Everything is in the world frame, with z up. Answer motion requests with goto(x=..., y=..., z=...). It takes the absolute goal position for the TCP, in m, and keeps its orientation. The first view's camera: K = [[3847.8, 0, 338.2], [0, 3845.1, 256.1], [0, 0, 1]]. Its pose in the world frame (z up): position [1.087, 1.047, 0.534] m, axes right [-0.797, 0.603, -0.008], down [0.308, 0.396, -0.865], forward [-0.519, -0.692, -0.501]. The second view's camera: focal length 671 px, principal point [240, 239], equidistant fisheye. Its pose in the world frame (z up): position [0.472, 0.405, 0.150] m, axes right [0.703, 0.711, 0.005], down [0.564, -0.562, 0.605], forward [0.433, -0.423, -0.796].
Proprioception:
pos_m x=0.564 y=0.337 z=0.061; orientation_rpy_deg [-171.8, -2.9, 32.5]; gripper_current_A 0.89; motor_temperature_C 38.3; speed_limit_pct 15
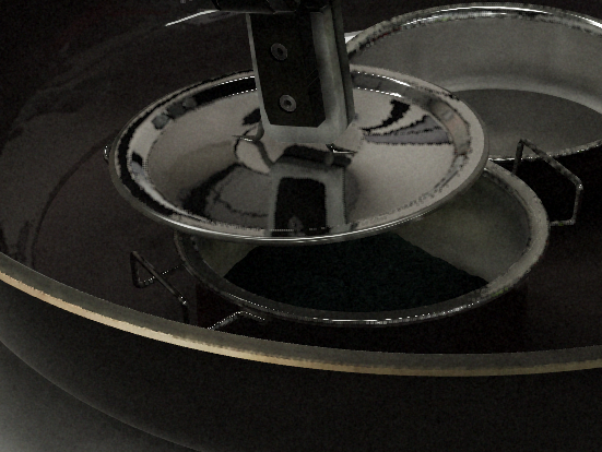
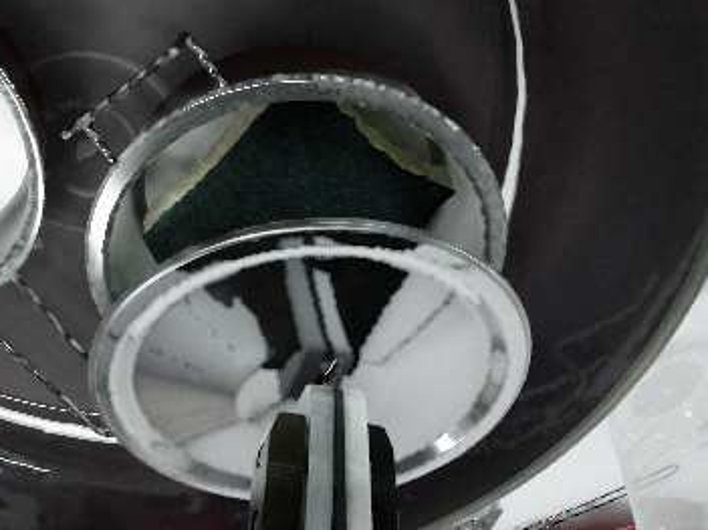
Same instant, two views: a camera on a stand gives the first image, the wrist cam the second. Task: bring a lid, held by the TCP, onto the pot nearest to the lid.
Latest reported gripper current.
0.89 A
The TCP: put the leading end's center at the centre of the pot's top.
goto(x=0.551, y=0.346, z=0.041)
